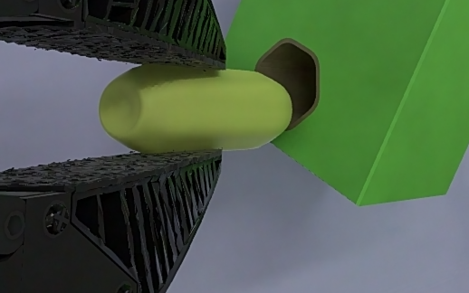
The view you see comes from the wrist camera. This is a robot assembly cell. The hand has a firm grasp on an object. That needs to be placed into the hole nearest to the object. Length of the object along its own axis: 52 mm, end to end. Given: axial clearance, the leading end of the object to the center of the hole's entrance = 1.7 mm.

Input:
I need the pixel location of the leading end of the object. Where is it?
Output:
(272, 110)
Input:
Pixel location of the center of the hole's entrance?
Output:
(286, 84)
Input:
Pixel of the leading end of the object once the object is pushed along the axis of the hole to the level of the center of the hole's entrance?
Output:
(276, 110)
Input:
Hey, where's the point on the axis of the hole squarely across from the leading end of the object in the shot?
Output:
(281, 83)
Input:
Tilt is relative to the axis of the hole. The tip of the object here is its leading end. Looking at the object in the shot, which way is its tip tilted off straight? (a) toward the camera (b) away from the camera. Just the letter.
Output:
b
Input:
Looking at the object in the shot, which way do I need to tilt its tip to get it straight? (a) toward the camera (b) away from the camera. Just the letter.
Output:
a
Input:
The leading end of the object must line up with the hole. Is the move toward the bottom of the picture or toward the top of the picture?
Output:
Up
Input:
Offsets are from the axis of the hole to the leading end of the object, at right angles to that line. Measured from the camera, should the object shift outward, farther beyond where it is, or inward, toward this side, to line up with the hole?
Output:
Inward
